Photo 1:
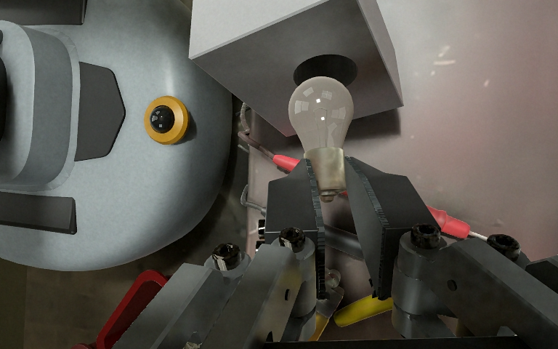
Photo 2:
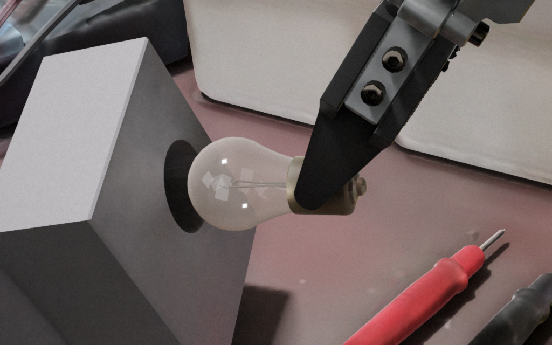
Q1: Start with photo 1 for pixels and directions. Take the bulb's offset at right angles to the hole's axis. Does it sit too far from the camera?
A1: No.

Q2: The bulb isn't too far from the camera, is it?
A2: No, it isn't.

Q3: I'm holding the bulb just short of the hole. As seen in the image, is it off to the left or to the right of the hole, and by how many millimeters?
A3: To the left, 2.8 mm

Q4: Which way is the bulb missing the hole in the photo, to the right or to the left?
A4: It's missing it to the left.

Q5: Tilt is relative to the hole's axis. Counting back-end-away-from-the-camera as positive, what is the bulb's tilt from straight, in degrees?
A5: 9.6 degrees

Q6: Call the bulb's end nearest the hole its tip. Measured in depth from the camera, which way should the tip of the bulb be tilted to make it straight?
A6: Away from the camera
